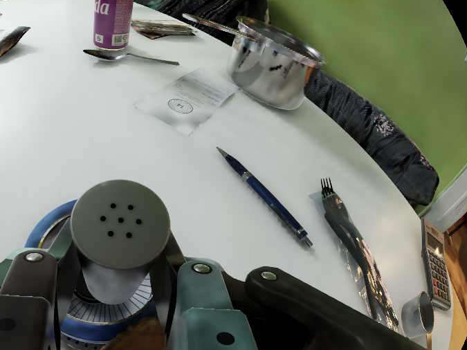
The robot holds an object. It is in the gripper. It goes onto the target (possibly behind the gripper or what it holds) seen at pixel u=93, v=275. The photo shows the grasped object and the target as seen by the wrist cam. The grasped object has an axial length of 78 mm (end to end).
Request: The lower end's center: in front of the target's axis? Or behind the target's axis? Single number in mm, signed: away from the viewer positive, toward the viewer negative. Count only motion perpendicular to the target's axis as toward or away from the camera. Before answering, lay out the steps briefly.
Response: Lower end at (112, 278), target at (93, 275)
Gap along the axis ≈ 12.6 mm
Pushed straight on, it lands at (111, 284)
Its miss has a component of 7.0 px toward the viewer
Scale that way ≈ 1.48 px/mm
Offset = 7.0 / 1.48 = 4.7 mm
=> -4.7
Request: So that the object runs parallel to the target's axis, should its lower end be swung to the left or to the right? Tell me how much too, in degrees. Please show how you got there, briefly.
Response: Lower end at (112, 278)
50 mm back along its center line: (116, 250)
If it were straight, that would be at (119, 241)
The difference has a component of 2.4 px to the left
At about 2.45 px/mm, that's 2.4 / 2.45 = 1.0 mm
Its back end leans asin(1.0 / 50) = 1° that way, so its lower end points to the right
=> left, 1°
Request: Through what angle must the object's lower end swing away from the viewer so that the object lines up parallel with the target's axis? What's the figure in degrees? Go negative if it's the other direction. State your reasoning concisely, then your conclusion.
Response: Lower end at (112, 278)
50 mm back along its center line: (116, 250)
If it were straight, that would be at (119, 241)
The difference has a component of 9.5 px toward the viewer
At about 2.2 px/mm, that's 9.5 / 2.2 = 4.3 mm
Its back end leans asin(4.3 / 50) = 5° that way, so its lower end points away from the viewer
=> -5
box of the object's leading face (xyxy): [85, 253, 139, 304]
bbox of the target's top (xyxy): [70, 255, 116, 297]
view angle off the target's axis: 18°
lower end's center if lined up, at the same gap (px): (93, 269)
